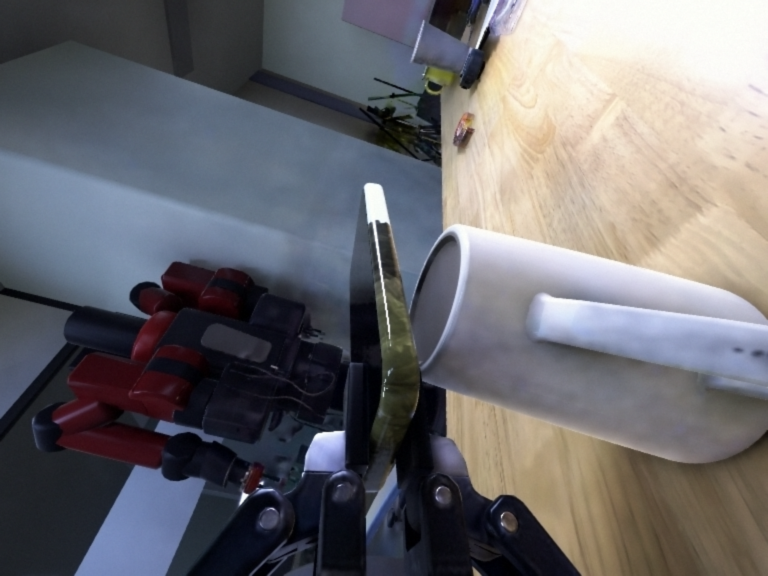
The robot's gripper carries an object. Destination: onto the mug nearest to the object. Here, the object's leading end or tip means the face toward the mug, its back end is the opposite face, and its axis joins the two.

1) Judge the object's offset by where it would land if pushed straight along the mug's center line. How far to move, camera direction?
24 mm toward the camera.

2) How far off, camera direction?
24 mm too far from the camera.

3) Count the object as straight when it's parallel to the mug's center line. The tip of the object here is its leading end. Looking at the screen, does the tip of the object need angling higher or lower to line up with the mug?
Lower

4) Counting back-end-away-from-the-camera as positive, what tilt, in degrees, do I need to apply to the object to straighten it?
2 degrees

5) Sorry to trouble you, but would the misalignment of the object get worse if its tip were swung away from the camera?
Yes

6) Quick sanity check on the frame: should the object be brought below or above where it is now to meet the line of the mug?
Above

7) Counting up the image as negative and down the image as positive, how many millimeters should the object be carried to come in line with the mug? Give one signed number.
-9 mm

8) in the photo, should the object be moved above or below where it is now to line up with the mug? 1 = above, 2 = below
1
